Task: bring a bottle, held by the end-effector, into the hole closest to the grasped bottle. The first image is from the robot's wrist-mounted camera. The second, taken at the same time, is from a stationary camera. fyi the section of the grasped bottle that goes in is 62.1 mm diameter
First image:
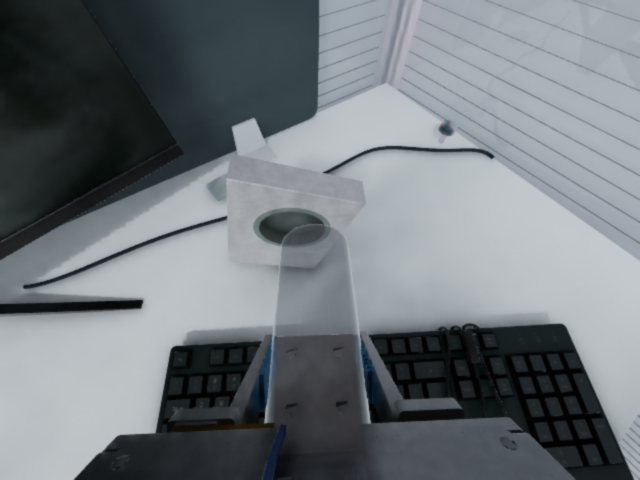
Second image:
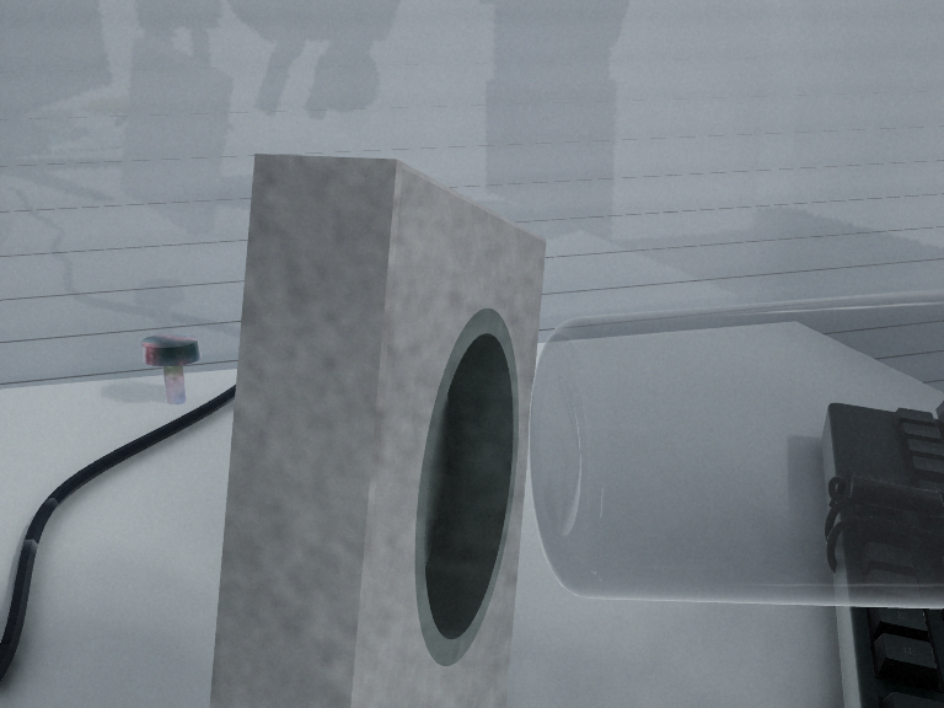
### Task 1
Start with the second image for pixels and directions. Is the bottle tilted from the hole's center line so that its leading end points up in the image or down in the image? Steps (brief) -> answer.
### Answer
Leading end at [561, 456]
50 mm back along its center line: [793, 450]
If it were straight, that would be at [793, 483]
The difference has a component of 31.9 px up in the image
At about 4.77 px/mm, that's 31.9 / 4.77 = 6.7 mm
Its back end leans asin(6.7 / 50) = 8° that way, so its leading end points down in the image
Answer: Down
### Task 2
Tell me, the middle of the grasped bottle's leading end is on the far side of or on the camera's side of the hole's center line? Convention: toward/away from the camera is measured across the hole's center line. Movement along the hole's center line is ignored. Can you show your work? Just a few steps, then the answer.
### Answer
The second image: leading end at [561, 456], hole at [474, 484]
The first image: leading end at [314, 242], hole at [292, 230]
Let g be the gap along the axis, d the offset away from the second image's camera, and s the offset downward in the second image
s ≈ -8.3 mm
In the second image it looks 18.5 mm out along the axis: 0.97 g + 0.26 d + 0.01 s = 18.5
In the first image it looks 21.3 mm across the axis (right is positive): 0.95 d - 0.33 s = 21.3
Solving: g = 13.9 mm, d = 19.5 mm
Answer: Far side
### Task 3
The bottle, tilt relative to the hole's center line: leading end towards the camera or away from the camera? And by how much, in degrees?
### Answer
Away, 5 degrees
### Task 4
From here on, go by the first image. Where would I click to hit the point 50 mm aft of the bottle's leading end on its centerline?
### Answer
[315, 291]
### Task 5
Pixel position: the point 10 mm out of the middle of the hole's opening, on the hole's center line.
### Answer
[292, 239]
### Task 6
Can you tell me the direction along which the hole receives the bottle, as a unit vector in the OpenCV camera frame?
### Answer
[-0.04, -0.88, 0.47]
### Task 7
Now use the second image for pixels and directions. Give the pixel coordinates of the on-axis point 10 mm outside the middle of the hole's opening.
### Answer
[521, 490]
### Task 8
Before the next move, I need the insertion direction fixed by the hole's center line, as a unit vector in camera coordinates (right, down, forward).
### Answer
[-0.96, -0.09, 0.28]
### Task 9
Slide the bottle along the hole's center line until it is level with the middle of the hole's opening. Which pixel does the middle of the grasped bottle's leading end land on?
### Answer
[501, 449]
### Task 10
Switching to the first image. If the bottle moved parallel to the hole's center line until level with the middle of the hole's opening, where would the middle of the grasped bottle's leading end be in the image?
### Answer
[314, 230]
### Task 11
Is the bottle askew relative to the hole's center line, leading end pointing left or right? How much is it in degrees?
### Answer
Right, 1 degree
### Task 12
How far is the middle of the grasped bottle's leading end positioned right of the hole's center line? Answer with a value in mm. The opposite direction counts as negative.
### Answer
21.3
